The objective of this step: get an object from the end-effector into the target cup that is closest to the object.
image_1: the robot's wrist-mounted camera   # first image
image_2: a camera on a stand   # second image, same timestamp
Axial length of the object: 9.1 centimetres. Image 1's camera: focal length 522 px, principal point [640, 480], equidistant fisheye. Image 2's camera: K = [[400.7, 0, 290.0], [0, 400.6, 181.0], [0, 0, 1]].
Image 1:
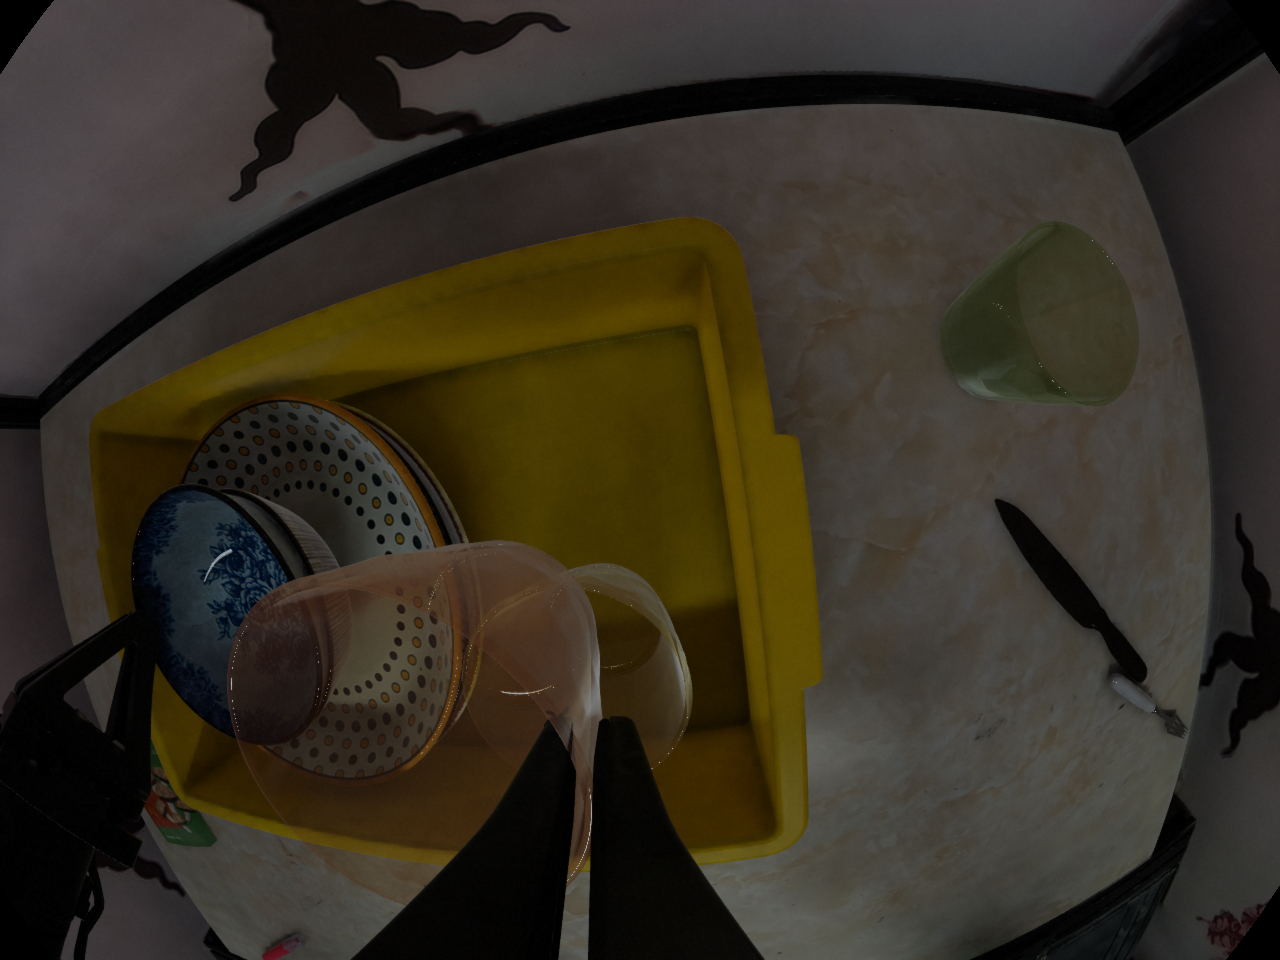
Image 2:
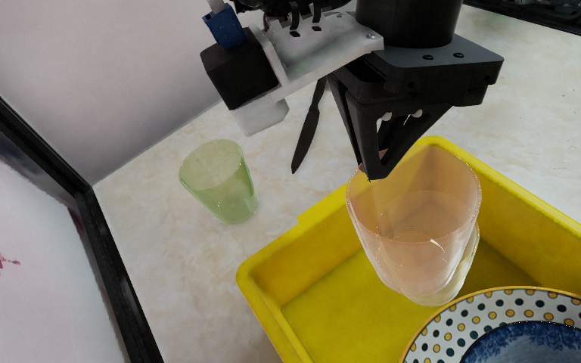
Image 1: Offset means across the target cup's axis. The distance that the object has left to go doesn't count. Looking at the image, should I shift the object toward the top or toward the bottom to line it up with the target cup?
Shift it toward the bottom of the image.
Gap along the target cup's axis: 2 mm
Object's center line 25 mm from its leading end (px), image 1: [484, 655]
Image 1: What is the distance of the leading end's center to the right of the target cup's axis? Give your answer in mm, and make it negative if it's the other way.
-21
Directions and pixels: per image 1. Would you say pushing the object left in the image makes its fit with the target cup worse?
Yes
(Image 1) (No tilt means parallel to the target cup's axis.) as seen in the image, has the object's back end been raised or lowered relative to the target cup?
it's been lowered.
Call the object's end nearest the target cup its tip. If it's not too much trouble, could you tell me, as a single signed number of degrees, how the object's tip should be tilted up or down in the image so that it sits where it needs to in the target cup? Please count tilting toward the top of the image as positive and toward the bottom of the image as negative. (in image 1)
-3°
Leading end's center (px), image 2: [413, 261]
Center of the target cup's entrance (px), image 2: [425, 229]
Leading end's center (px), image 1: [508, 627]
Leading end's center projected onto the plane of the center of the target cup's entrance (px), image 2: [413, 262]
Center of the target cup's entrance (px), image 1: [572, 696]
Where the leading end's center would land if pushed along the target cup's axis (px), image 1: [510, 625]
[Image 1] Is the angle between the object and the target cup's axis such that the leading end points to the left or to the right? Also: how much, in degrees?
0°
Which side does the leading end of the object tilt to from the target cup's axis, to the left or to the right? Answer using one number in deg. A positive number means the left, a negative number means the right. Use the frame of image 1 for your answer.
0
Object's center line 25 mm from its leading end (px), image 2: [412, 244]
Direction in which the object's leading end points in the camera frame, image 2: [0.24, 0.65, 0.72]
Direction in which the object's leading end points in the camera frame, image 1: [0.05, -0.08, 1.00]
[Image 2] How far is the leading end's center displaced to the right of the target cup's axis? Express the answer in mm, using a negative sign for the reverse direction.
-12
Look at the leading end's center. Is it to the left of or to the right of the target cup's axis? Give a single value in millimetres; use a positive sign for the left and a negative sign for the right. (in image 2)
12
